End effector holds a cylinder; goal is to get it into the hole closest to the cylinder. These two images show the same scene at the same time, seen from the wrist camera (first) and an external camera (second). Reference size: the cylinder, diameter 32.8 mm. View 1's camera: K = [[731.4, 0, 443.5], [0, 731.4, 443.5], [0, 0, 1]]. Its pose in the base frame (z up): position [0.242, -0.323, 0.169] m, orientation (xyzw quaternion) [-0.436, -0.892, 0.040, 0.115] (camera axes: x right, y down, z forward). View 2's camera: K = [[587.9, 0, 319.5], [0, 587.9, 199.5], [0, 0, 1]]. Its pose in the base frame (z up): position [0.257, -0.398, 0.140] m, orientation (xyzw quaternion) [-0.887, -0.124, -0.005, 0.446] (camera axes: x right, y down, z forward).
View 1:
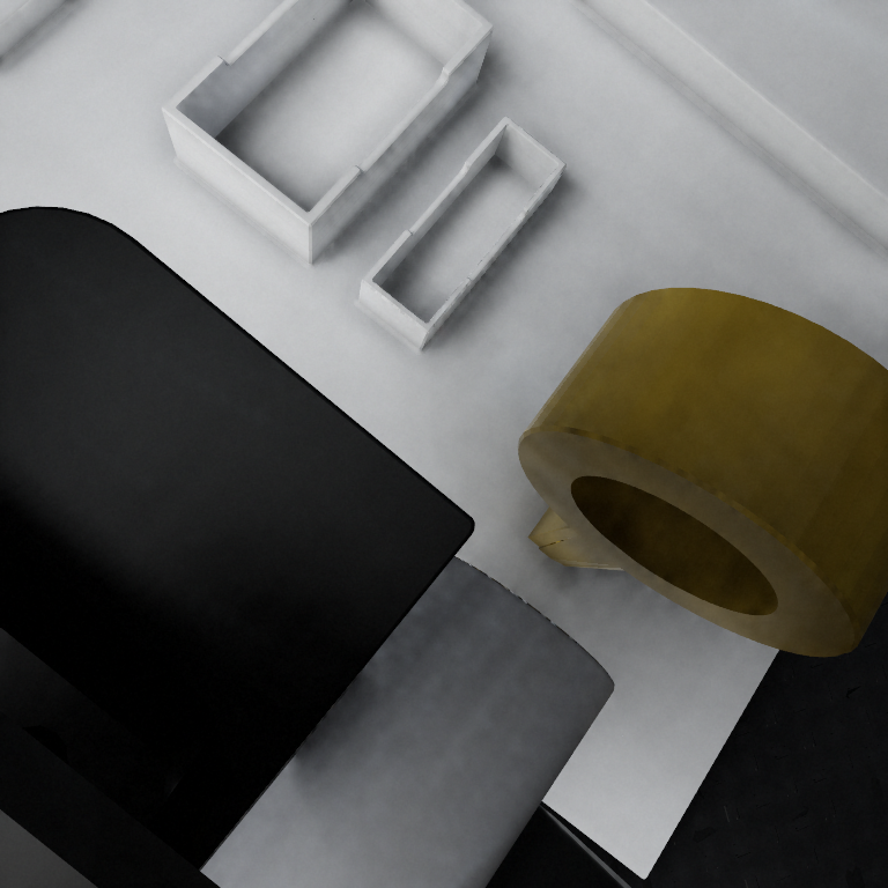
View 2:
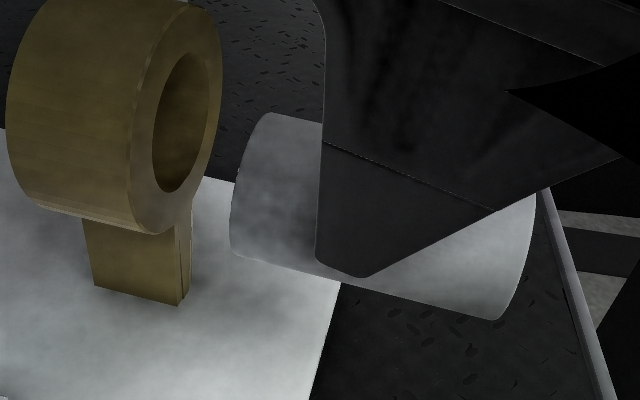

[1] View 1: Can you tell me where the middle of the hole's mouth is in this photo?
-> (666, 546)

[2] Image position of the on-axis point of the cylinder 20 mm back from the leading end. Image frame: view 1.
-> (442, 728)

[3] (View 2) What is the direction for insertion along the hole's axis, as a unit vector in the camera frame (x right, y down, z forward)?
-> [-0.97, -0.22, 0.10]

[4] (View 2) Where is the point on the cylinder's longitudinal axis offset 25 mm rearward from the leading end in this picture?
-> (359, 209)

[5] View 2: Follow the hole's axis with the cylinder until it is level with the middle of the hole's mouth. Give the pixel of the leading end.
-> (164, 163)

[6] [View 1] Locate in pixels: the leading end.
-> (523, 614)

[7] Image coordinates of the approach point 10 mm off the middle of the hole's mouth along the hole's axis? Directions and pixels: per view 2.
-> (223, 132)

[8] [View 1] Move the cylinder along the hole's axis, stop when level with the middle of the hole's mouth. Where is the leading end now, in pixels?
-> (598, 505)

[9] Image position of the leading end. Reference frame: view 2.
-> (251, 183)

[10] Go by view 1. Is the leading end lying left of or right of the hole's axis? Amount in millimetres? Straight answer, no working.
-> 11.8 mm left

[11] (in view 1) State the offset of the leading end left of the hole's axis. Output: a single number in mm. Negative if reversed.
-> 11.8

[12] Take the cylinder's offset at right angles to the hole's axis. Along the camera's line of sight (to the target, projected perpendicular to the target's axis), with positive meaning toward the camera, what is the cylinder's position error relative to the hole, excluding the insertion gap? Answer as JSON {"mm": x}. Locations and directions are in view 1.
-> {"mm": -1.2}

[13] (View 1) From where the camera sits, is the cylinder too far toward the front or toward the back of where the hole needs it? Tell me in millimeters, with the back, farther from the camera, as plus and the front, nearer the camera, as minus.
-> +1.2 mm

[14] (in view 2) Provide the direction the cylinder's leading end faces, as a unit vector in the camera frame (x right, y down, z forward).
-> [-0.97, -0.23, 0.11]

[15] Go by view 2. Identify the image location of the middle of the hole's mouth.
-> (183, 123)

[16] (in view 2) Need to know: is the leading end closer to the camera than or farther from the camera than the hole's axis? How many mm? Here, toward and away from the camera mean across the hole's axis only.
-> 6.2 mm closer

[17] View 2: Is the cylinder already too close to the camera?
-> Yes
